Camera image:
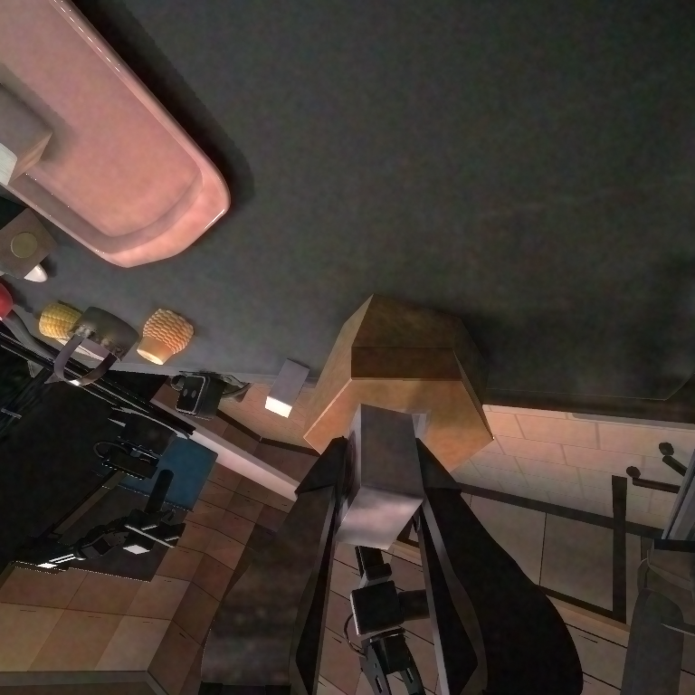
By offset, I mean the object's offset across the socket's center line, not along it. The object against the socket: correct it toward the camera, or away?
away

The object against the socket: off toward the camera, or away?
toward the camera

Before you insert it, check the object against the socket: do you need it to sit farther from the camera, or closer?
Farther

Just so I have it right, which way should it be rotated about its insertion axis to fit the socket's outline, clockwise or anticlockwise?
Anticlockwise

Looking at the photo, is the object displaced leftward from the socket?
Yes

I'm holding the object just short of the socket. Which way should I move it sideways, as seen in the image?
Right.

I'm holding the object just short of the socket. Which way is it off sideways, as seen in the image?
Left.

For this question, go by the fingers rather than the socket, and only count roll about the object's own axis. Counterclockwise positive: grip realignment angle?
+17°

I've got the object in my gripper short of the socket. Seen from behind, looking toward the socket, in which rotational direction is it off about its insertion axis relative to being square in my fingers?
Clockwise

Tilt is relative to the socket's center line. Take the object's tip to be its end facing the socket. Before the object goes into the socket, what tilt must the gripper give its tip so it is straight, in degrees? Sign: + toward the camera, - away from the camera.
+3°

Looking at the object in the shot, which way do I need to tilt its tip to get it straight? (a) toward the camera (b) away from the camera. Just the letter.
a
